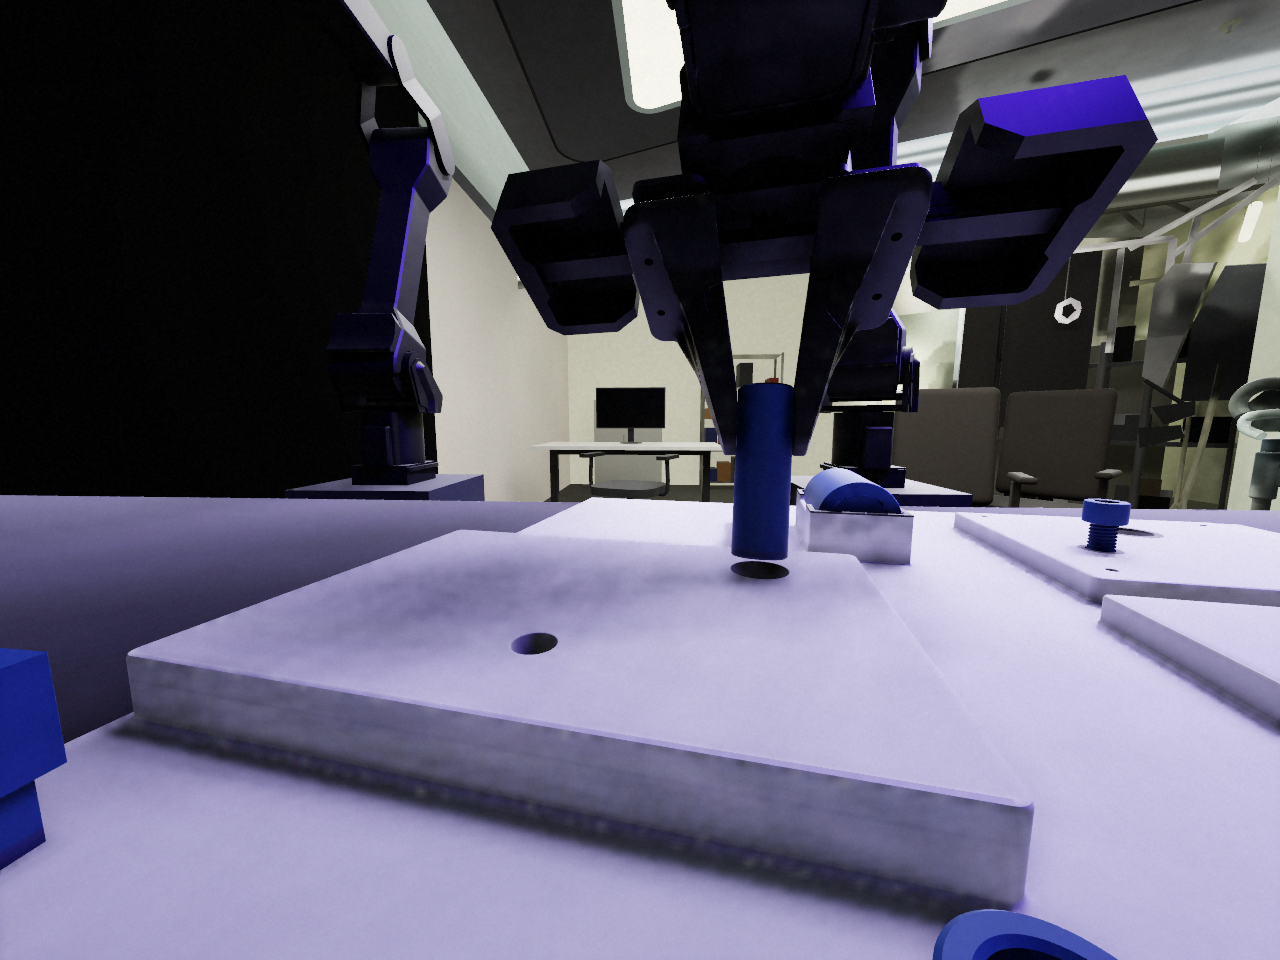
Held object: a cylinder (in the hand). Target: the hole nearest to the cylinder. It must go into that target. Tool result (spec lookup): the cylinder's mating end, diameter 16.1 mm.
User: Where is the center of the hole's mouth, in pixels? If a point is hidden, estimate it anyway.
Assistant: (759, 569)
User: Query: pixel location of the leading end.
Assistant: (758, 556)
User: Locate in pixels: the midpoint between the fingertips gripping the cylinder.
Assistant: (769, 451)
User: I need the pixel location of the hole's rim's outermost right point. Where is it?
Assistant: (789, 571)
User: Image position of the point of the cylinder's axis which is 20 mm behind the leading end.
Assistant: (761, 488)
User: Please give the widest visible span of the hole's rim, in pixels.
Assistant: 59
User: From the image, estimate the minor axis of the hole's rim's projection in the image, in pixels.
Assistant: 17
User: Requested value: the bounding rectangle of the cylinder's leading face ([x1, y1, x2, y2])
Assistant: [731, 552, 787, 560]
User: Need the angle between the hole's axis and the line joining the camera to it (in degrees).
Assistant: 72
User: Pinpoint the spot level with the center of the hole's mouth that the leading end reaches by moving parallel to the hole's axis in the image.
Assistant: (758, 570)
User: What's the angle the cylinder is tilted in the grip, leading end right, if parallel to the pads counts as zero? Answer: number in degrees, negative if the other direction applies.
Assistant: -2
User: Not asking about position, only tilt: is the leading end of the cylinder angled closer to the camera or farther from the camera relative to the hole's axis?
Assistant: Closer
